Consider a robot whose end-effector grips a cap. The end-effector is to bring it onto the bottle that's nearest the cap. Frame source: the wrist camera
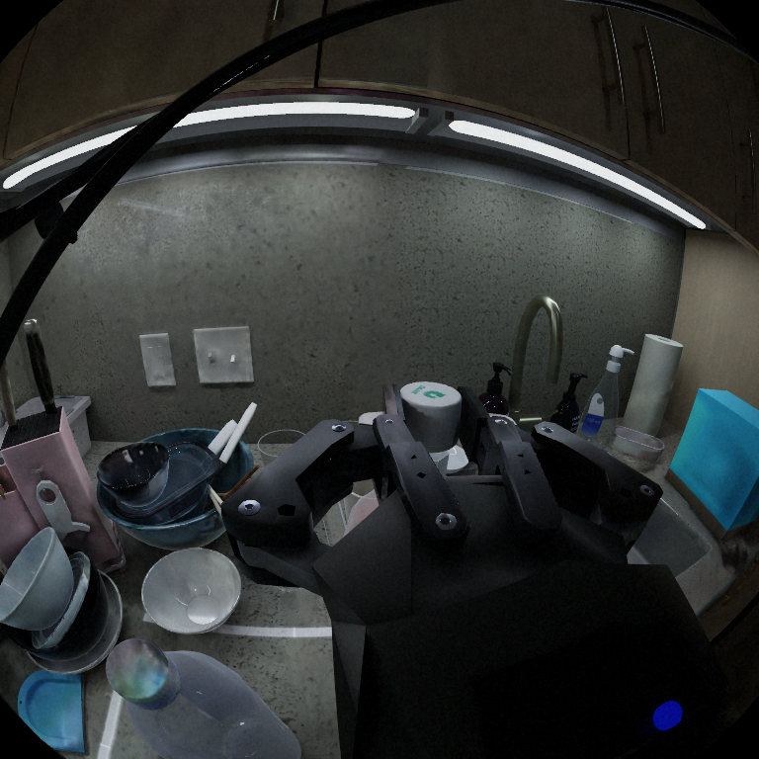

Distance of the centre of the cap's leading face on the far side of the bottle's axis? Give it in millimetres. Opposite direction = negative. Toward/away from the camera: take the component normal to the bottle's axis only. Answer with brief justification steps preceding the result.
Lower end at [426, 435], bottle at [425, 448]
Gap along the axis ≈ 15.6 mm
Pushed straight on, it lands at [422, 460]
Its miss has a component of 12.3 px to the near side
Scale that way ≈ 1.01 px/mm
Offset = 12.3 / 1.01 = 12.2 mm
So: -12.2
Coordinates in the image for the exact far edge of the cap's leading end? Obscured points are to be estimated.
[427, 419]
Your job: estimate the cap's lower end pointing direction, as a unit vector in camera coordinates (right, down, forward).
[-0.04, 0.92, 0.38]
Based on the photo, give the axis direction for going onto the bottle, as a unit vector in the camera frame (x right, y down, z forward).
[-0.04, 0.93, 0.36]
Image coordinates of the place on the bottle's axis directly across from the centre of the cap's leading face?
[428, 424]
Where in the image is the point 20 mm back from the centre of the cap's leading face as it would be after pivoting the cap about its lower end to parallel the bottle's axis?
[430, 398]
